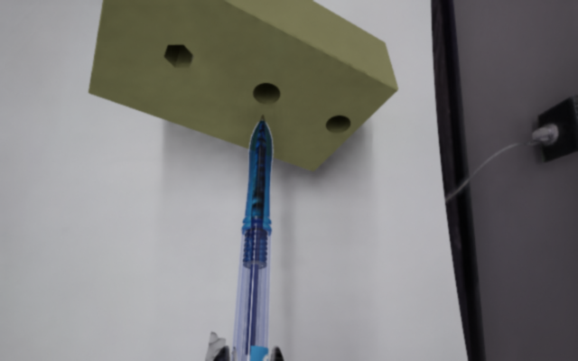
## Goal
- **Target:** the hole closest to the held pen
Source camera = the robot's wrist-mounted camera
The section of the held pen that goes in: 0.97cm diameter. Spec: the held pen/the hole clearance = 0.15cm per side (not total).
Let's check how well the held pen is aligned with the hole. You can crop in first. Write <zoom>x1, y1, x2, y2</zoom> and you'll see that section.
<zoom>200, 40, 340, 180</zoom>
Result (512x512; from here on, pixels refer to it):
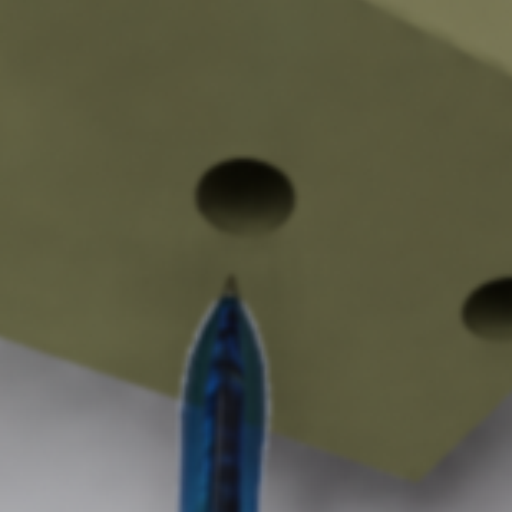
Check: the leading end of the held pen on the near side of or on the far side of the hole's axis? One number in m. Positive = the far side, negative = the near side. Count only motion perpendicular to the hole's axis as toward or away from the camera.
-0.004
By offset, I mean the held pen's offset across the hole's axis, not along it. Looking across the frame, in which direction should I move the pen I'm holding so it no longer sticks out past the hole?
To the right.
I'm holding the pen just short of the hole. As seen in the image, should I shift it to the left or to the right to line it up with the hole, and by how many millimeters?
To the right, 1 mm
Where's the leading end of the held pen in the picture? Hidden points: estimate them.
(231, 275)
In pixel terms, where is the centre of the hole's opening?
(245, 198)
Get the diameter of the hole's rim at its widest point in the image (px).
100
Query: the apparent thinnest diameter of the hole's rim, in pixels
78
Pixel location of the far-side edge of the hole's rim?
(243, 236)
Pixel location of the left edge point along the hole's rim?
(195, 195)
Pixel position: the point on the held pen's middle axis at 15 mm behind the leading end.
(226, 371)
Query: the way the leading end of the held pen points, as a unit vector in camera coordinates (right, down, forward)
[0.00, -0.82, 0.57]
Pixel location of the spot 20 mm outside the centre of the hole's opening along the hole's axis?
(241, 311)
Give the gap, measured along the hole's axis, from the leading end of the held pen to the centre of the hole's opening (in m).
0.018
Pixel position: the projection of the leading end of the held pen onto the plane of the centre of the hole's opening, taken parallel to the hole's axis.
(235, 176)
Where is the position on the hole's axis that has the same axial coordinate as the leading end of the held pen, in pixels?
(242, 297)
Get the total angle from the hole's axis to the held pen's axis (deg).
1.1
